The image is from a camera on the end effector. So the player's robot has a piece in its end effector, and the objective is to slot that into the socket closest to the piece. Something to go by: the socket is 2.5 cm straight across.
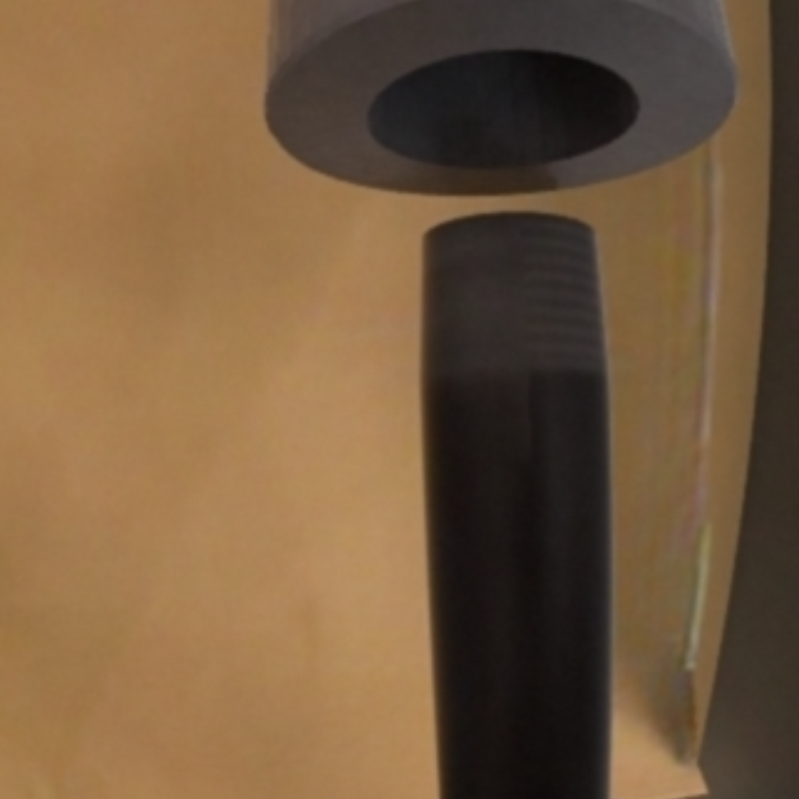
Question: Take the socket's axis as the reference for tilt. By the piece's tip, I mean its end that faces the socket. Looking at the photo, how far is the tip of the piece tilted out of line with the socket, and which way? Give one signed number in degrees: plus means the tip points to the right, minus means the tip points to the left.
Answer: 2°

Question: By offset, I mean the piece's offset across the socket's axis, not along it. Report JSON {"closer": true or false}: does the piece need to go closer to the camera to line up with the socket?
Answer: {"closer": true}

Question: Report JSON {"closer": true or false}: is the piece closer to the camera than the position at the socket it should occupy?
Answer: {"closer": false}

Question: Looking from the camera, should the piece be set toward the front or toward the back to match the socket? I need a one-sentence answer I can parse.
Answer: It should be set toward the front.
